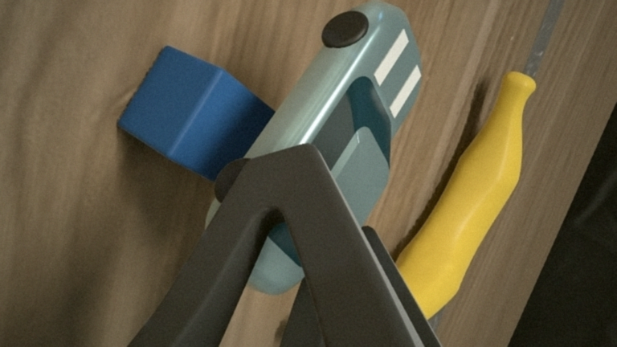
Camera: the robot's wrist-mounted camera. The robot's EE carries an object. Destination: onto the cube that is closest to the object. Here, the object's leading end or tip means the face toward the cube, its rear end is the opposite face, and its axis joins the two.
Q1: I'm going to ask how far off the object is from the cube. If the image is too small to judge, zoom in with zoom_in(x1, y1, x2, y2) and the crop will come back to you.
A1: zoom_in(140, 0, 460, 320)
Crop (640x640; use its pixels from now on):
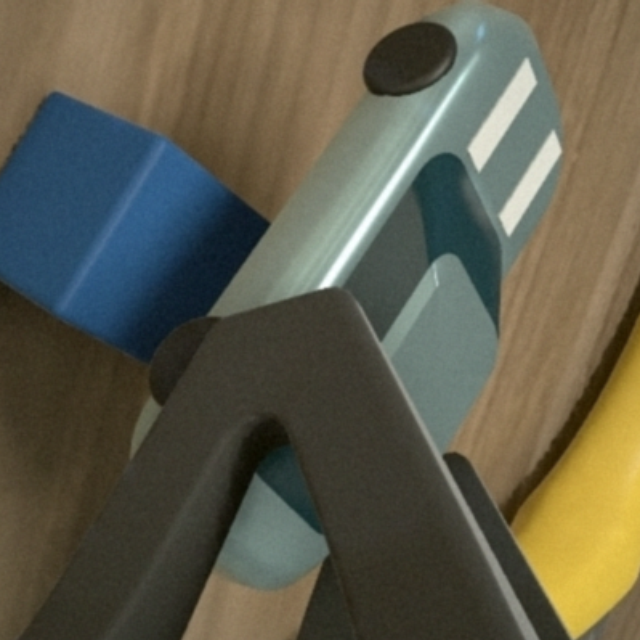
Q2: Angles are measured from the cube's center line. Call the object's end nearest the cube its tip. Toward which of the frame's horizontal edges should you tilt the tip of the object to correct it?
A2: Toward the top edge
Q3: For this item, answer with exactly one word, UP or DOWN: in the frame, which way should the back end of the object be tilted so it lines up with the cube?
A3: DOWN
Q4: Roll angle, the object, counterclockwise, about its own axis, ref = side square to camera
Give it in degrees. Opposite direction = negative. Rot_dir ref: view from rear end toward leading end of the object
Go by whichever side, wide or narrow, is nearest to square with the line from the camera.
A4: -25.4
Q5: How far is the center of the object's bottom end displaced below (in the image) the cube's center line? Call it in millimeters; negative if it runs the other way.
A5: -7.8
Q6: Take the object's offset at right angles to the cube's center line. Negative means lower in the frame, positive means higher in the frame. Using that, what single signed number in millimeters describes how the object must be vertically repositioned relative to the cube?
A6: -7.8 mm
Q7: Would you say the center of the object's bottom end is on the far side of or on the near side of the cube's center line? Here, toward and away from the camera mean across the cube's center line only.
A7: Far side
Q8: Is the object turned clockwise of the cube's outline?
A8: Yes.
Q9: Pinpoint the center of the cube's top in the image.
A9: (175, 268)
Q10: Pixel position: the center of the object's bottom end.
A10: (328, 275)
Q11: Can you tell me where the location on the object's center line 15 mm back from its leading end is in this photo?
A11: (428, 307)
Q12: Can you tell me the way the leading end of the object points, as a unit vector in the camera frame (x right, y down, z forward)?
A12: [-0.75, -0.28, 0.60]
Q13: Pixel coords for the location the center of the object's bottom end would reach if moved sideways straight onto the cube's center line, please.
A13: (278, 324)
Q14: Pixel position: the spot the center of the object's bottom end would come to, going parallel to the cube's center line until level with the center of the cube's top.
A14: (223, 225)
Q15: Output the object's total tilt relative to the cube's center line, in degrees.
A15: 6.1
